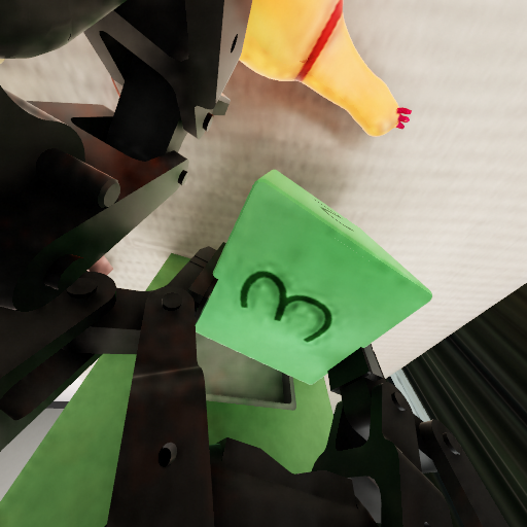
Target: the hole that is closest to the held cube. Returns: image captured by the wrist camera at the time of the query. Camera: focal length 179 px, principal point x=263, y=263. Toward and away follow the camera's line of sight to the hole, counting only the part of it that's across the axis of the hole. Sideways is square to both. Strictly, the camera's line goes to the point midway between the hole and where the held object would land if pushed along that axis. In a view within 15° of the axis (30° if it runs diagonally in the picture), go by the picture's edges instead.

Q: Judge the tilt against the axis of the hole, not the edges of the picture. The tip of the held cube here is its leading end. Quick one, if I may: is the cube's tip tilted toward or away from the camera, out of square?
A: Toward

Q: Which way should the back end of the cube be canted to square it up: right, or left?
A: It should be canted left.

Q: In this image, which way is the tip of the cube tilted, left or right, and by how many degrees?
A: Left, 5 degrees

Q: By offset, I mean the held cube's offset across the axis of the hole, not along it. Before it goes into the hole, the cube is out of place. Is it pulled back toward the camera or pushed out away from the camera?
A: Pushed out

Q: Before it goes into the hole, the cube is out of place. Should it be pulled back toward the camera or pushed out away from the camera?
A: Pulled back

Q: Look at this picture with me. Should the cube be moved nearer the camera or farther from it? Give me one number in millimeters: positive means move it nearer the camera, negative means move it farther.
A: +5.7 mm

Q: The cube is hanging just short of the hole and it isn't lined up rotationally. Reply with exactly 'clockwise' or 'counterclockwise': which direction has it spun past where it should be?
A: clockwise

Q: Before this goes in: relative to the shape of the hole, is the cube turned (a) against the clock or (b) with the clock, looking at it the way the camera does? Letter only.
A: b
